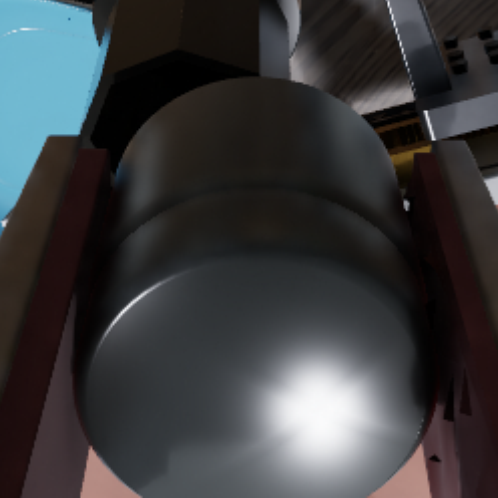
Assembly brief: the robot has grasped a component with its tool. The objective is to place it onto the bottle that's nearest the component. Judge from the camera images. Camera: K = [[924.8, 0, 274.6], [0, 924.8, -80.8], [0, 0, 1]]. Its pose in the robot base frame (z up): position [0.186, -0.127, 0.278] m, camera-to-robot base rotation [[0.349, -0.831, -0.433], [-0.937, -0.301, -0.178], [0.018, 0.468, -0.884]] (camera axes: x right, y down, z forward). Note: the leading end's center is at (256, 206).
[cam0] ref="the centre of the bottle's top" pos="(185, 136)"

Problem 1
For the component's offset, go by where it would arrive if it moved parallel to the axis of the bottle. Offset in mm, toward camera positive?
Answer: 0.8 mm

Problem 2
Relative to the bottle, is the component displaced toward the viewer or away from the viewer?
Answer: Toward the viewer

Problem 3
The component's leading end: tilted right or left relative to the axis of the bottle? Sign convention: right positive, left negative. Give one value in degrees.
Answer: 0

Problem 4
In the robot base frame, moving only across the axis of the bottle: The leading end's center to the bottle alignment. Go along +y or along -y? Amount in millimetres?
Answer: +y, 7.9 mm

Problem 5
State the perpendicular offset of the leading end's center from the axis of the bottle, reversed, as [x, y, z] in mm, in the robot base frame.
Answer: [-3.2, 7.9, 0.0]

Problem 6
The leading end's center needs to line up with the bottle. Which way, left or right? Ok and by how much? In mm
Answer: Left, 8.4 mm

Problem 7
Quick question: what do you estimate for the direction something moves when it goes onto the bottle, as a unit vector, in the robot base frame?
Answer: [0.00, 0.00, -1.00]

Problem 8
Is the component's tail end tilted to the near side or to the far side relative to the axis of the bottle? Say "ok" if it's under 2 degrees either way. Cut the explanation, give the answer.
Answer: Near side

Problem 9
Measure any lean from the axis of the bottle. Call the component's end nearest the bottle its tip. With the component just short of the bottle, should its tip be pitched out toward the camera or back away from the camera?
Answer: Out toward the camera

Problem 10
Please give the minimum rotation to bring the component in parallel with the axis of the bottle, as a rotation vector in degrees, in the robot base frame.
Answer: [4, -10, 0]
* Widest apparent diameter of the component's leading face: 287 px
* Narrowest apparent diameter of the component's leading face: 247 px
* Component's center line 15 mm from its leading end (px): (256, 301)
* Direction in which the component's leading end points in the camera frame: [-0.02, -0.29, 0.96]
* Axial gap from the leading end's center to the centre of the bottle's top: 11.7 mm
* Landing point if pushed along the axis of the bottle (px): (256, 134)
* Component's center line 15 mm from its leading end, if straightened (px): (255, 324)
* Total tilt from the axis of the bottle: 11 degrees
